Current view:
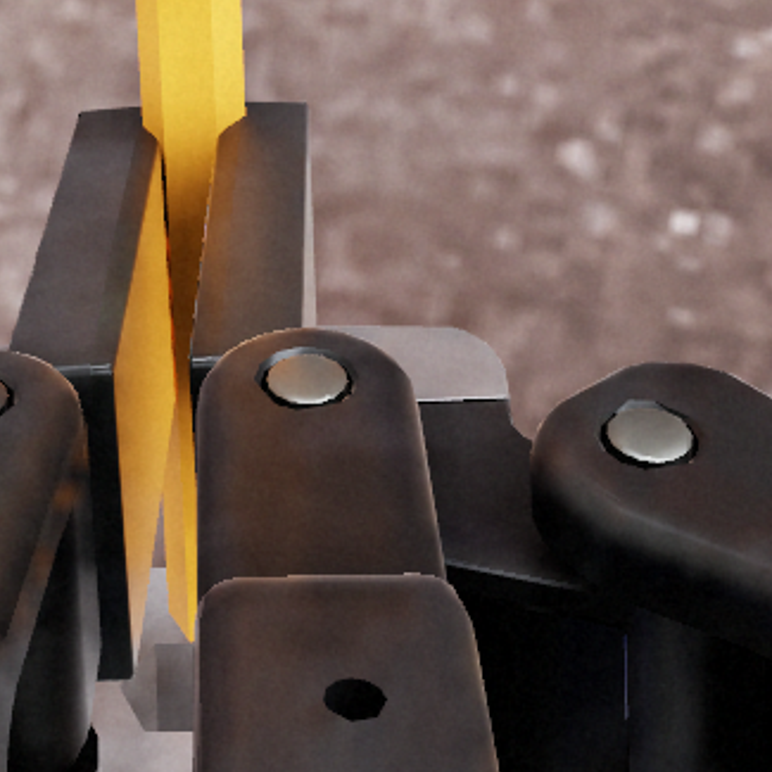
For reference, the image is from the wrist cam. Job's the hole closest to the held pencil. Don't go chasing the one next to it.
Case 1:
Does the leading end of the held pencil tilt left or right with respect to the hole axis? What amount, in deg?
right, 1.2 deg

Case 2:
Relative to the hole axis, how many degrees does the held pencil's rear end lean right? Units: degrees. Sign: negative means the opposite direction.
-1.2

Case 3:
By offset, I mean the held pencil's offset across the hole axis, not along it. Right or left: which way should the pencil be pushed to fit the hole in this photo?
It should be pushed to the left.

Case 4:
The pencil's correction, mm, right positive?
-3.0 mm

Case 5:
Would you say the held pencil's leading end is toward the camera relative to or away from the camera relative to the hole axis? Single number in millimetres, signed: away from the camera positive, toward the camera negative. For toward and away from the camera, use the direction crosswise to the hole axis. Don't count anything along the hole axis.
1.9

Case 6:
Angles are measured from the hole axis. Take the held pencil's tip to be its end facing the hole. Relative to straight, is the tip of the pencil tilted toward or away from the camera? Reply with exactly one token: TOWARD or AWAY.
TOWARD

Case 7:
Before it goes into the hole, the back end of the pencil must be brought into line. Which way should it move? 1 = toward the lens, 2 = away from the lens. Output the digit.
1

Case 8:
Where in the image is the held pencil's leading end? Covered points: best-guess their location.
[217, 610]

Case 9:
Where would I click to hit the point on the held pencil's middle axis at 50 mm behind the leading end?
[189, 31]

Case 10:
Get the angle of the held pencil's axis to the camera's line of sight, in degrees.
50.4 deg

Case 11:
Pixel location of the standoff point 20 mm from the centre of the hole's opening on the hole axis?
[175, 470]

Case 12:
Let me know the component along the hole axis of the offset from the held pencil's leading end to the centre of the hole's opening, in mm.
5.2 mm

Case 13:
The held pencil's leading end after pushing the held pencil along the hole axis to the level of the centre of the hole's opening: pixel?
[218, 665]

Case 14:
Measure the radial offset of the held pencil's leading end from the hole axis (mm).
3.6 mm
